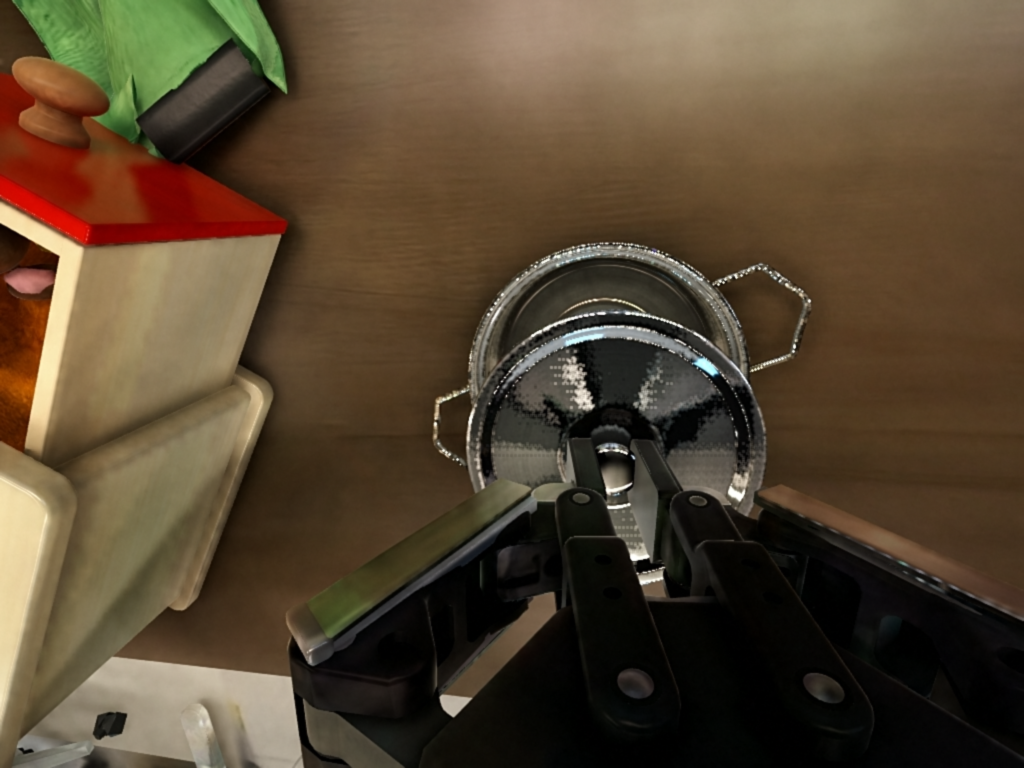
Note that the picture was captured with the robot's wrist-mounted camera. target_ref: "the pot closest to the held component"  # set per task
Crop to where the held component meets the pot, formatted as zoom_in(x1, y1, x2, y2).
zoom_in(330, 90, 930, 690)
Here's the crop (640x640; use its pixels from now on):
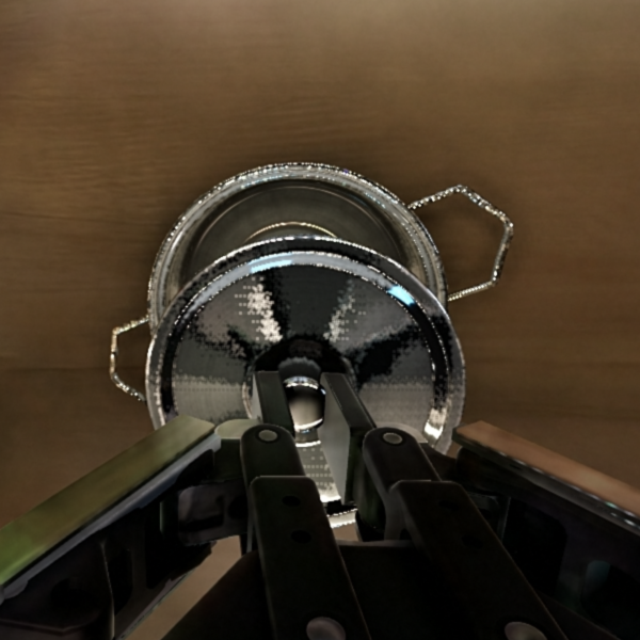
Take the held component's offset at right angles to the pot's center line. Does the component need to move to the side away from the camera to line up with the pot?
No
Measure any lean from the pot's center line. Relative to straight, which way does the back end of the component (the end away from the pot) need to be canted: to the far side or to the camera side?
Far side
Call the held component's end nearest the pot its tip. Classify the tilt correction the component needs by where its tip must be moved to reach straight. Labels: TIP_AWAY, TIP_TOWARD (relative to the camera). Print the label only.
TIP_TOWARD
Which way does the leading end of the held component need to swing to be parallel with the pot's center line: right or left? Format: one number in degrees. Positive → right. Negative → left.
1
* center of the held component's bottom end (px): (298, 390)
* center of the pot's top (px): (291, 314)
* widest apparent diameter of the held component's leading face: 318 px
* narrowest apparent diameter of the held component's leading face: 290 px
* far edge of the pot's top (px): (294, 446)
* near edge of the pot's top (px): (287, 161)
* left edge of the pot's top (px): (147, 317)
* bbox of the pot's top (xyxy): [147, 162, 449, 446]
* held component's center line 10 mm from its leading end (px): (300, 403)
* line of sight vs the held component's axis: 23 degrees
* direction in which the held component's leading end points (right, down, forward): [0.14, -0.26, 0.95]
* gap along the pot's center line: 19.1 mm
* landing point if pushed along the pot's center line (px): (298, 366)
